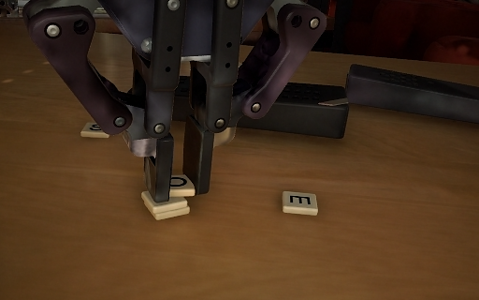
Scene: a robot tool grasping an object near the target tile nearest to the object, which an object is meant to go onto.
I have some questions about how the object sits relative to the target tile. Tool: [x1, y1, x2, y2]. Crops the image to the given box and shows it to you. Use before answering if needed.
[120, 130, 250, 260]
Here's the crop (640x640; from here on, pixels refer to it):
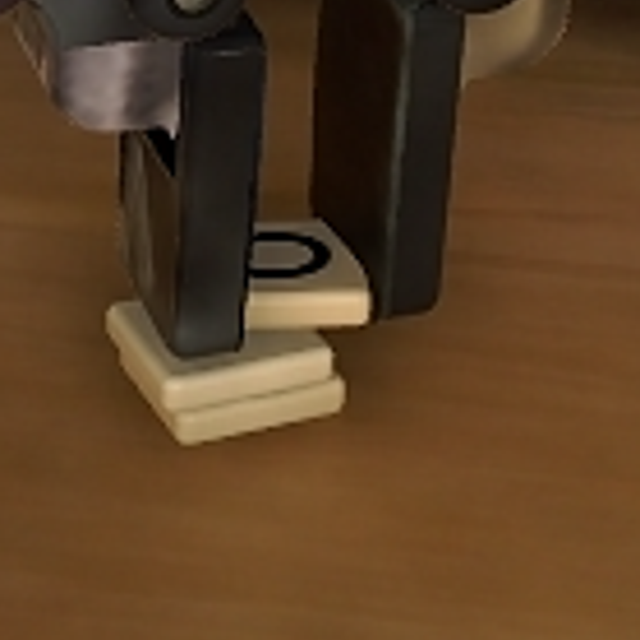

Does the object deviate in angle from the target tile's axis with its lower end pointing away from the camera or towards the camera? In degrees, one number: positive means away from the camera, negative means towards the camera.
-1

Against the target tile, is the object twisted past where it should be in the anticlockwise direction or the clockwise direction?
clockwise

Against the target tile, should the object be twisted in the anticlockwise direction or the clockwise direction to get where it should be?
anticlockwise

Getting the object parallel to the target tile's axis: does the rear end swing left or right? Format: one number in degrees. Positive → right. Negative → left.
1

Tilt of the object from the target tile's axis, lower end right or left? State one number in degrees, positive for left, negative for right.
-1

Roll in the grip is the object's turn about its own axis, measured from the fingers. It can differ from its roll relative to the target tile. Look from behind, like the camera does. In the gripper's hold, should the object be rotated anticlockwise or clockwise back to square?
It should be rotated anticlockwise by 16 degrees.

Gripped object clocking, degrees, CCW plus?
-16°

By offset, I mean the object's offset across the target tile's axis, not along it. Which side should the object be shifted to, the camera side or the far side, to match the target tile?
The camera side, 4.0 mm.

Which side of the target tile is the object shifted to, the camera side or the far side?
The far side, 4.0 mm.

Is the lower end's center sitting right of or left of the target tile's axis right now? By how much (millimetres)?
5.7 mm right

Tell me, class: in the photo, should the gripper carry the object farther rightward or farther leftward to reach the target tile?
It should carry it farther leftward.
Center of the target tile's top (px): [219, 324]
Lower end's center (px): [275, 290]
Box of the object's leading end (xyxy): [184, 249, 371, 334]
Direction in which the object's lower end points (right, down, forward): [-0.06, 0.92, 0.38]
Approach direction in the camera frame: [-0.07, 0.91, 0.40]
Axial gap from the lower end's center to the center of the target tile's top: 1.9 mm
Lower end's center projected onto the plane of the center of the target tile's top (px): [274, 306]
